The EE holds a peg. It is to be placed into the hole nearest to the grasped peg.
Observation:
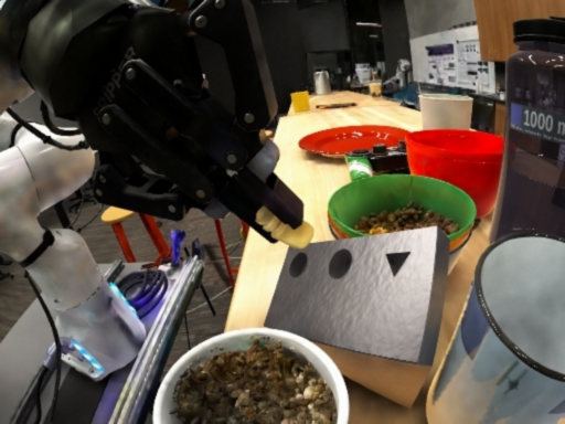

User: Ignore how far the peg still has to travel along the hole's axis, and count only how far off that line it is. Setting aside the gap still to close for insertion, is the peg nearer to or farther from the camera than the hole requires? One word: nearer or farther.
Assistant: farther

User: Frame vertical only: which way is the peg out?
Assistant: Toward the top

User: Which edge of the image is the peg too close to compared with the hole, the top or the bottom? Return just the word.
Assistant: top

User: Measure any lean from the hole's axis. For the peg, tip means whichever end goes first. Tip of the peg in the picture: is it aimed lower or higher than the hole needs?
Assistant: higher
